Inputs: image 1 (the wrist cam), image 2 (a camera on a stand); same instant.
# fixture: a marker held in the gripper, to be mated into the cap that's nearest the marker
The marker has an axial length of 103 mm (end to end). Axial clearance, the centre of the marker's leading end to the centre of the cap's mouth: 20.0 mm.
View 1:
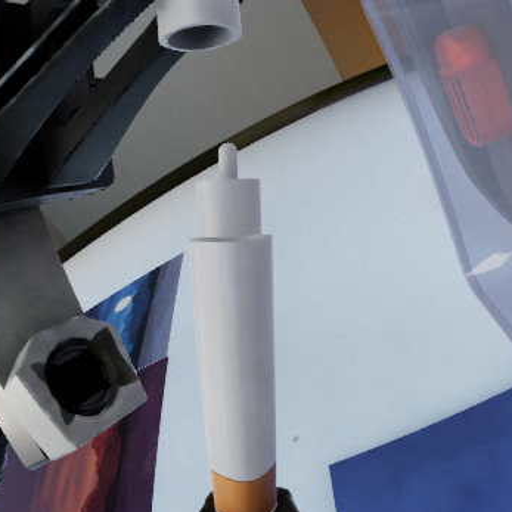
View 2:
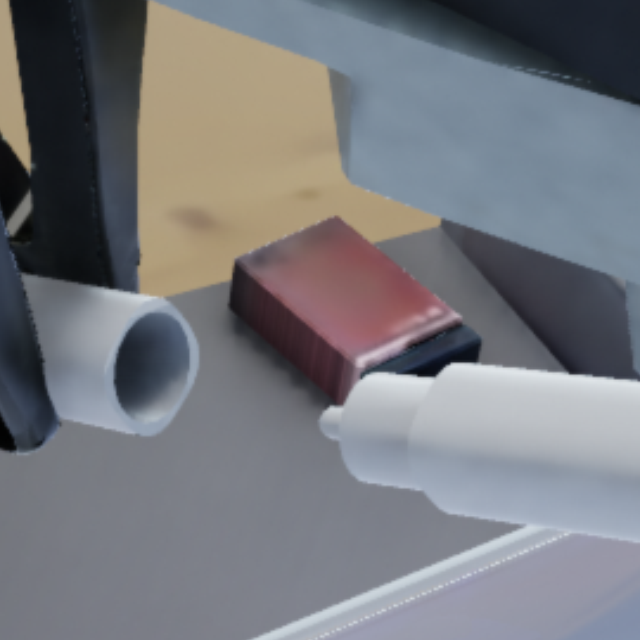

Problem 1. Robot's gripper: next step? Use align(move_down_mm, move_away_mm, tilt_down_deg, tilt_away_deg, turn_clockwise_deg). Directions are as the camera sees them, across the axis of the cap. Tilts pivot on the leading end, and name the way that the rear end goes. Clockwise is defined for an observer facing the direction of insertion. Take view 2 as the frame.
align(-1.8, -2.7, 3, 2, 0)
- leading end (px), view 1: (227, 142)
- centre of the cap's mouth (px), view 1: (200, 38)
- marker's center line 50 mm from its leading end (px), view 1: (240, 418)
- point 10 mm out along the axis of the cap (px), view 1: (205, 90)
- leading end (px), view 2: (322, 421)
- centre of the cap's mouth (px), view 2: (152, 367)
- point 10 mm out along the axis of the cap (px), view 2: (229, 383)
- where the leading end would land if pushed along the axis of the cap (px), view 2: (166, 388)
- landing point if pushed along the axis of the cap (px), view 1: (216, 32)
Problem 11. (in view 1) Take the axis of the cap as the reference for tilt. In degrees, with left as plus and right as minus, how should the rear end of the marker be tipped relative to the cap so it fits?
-4°
